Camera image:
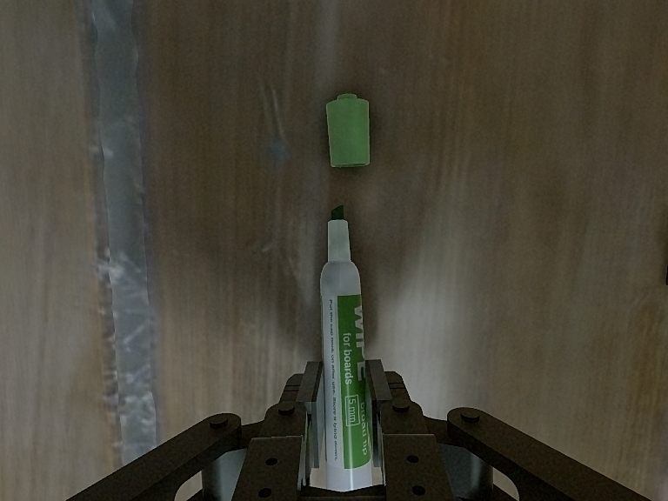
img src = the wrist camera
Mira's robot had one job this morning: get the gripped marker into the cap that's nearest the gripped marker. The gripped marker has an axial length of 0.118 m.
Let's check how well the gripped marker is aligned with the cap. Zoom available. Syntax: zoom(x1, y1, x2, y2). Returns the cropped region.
zoom(250, 140, 400, 290)
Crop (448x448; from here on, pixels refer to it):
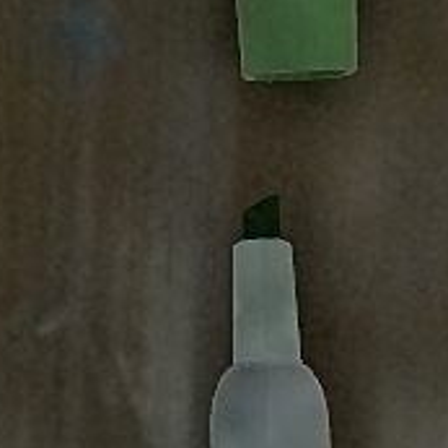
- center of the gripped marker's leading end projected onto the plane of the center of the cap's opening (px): (260, 76)
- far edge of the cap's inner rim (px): (299, 79)
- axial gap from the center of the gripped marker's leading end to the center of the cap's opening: 15.8 mm
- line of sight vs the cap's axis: 85 deg
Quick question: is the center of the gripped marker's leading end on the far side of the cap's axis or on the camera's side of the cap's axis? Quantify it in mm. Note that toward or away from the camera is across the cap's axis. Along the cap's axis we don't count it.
Hard to tell from this view: somewhere between 7.0 mm to the camera's side and 10.0 mm to the far side. I'd look again from closer, or from another side.
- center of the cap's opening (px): (299, 75)
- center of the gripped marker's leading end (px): (266, 194)
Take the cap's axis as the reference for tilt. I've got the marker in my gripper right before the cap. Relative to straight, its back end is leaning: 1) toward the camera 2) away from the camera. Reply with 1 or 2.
1
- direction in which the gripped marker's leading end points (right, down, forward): [-0.04, -1.00, 0.06]
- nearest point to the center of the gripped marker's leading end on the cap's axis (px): (305, 191)
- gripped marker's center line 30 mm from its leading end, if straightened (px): (277, 409)
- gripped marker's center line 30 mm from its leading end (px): (275, 414)
